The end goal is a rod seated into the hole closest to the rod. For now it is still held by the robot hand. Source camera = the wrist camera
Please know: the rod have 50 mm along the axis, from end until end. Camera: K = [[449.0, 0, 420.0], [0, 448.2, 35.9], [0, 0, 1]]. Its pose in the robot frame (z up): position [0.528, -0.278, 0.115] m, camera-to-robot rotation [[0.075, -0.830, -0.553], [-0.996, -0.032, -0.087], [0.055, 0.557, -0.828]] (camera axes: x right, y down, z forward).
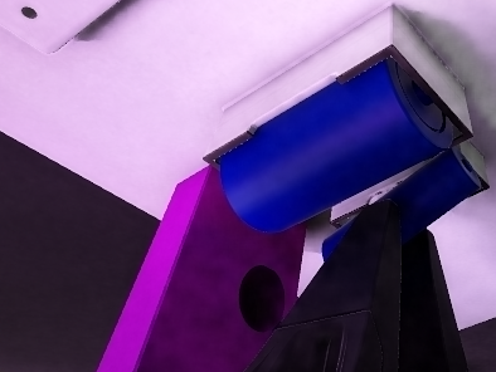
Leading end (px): (336, 261)
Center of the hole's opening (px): (263, 297)
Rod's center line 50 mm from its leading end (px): (467, 164)
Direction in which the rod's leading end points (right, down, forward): [-0.78, 0.61, 0.09]
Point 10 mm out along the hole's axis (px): (286, 286)
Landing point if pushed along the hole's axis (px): (263, 295)
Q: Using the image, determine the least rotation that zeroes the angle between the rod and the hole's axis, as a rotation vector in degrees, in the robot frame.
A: [-10, -8, 0]
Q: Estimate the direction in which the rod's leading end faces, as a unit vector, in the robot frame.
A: [-0.62, 0.75, 0.23]
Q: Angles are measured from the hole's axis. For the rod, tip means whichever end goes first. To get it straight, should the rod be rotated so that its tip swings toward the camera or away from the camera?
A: Away from the camera
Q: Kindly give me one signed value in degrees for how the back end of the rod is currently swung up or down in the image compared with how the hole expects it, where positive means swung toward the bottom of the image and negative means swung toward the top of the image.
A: -11°
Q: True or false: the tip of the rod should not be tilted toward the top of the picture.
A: False
